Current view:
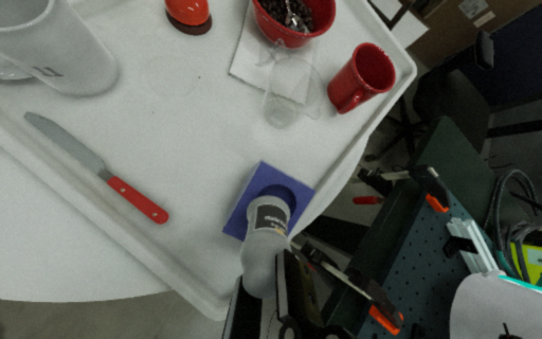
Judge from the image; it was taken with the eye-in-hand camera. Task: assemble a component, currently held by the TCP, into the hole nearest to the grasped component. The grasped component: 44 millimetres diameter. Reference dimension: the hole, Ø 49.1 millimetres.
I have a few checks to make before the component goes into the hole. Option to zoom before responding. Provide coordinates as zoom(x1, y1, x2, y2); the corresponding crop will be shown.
zoom(170, 150, 350, 330)
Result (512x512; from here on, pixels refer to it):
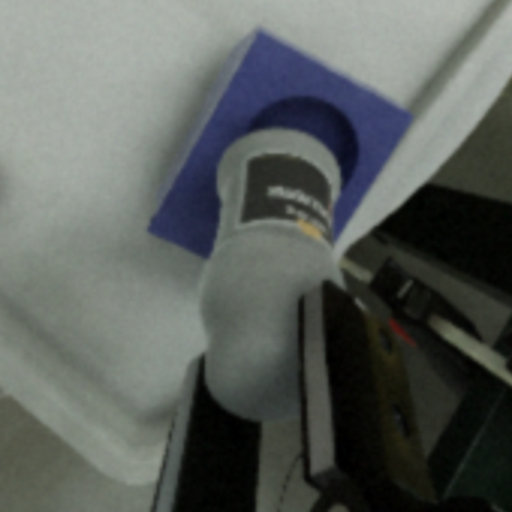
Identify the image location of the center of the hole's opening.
[300, 153]
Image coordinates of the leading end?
[278, 178]
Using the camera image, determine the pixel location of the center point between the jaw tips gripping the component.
[277, 333]
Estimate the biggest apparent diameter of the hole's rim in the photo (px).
119
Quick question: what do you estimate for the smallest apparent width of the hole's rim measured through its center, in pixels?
111
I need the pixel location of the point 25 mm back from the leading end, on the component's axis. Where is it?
[275, 231]
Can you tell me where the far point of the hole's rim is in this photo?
[308, 207]
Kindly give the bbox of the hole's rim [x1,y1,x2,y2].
[240, 96, 358, 208]
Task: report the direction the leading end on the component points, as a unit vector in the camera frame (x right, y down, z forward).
[0.02, -0.41, 0.91]
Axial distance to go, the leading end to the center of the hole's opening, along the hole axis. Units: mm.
Unclear from this far: probably 13 to 33 mm. A closer look would help.
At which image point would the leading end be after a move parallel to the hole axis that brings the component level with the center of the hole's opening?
[276, 152]
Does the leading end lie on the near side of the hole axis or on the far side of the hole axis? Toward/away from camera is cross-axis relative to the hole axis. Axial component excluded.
near side
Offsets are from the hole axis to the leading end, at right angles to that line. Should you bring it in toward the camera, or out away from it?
Out away from it
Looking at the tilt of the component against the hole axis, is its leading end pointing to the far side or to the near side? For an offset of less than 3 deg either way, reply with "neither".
near side
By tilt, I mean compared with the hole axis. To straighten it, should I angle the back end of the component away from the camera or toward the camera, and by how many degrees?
Toward the camera, 13 degrees
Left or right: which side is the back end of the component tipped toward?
Left
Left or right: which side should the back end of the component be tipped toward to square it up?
Right
